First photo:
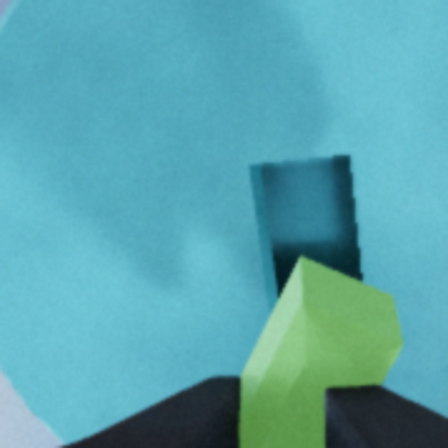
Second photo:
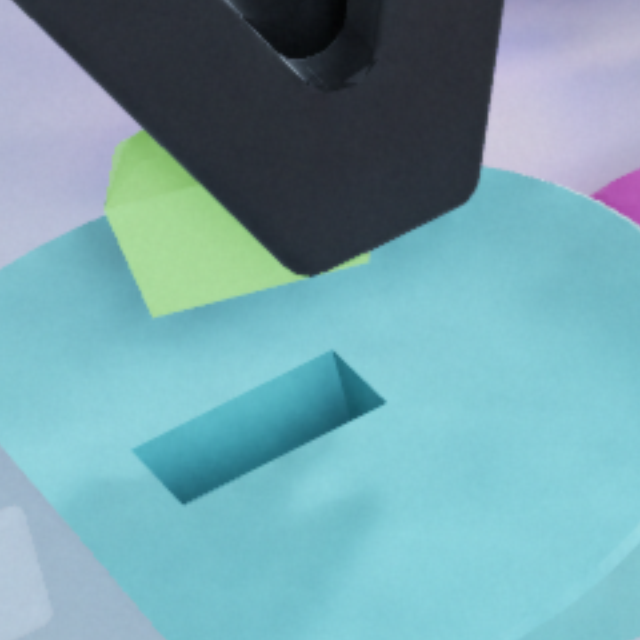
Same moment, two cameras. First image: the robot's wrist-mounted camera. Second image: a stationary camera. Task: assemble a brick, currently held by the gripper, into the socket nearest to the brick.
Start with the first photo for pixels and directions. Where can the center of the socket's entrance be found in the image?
(309, 249)
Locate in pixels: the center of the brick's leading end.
(302, 361)
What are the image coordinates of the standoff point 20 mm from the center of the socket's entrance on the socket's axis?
(292, 364)
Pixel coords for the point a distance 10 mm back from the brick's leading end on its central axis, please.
(304, 416)
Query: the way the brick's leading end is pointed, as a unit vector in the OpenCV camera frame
[0.10, -0.40, 0.91]
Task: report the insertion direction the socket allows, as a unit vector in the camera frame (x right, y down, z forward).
[0.17, -0.50, 0.85]
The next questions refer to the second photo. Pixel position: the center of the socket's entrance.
(258, 426)
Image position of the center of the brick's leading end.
(264, 257)
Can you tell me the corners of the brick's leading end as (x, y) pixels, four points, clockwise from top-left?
(162, 253), (375, 198), (368, 262), (152, 318)
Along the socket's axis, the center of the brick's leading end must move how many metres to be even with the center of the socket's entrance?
0.013 m
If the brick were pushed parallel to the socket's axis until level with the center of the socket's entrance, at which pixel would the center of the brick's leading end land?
(304, 404)
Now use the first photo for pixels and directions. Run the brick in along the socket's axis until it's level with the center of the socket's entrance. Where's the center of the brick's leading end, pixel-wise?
(312, 287)
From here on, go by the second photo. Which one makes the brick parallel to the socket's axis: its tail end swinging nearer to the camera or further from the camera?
nearer
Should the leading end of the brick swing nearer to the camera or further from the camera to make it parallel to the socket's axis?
further
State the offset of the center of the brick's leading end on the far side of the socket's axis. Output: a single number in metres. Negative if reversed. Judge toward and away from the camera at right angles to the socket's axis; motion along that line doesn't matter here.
0.001
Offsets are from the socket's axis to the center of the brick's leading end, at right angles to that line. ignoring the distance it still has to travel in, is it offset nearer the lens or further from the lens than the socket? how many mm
further from the lens, 1 mm
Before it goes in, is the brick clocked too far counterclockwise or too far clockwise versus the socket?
clockwise
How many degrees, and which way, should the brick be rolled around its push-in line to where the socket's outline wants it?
32° counterclockwise.
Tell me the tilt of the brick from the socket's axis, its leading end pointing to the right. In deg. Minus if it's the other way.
7
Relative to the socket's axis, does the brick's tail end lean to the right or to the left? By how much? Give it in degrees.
left, 7°
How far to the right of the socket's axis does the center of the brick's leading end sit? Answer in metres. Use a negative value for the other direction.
0.004
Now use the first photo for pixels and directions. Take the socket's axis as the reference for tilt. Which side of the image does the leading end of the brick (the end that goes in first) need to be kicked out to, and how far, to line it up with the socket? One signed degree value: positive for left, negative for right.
-4°
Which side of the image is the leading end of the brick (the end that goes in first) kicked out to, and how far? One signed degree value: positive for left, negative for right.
4°
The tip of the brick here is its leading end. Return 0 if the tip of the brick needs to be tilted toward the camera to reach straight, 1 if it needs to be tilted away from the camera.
0
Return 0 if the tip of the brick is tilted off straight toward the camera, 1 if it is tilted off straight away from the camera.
1
